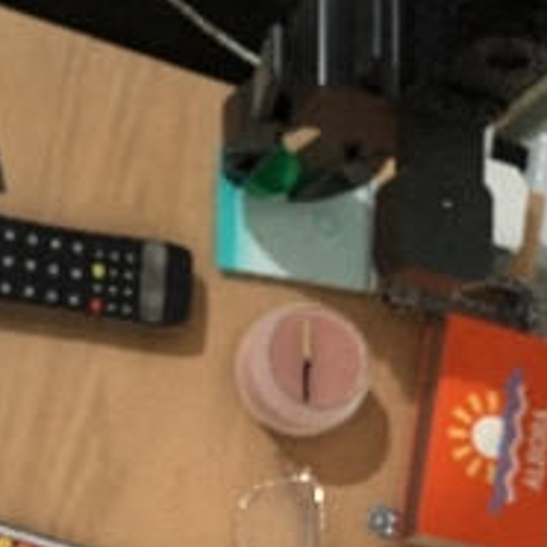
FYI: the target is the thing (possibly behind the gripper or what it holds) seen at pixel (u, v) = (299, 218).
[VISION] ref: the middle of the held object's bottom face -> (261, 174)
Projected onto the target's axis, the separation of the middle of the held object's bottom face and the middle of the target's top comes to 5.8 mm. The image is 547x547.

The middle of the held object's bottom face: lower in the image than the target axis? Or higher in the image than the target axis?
Higher
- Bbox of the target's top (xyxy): [215, 143, 378, 290]
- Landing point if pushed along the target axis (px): (258, 177)
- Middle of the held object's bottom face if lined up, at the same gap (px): (302, 215)
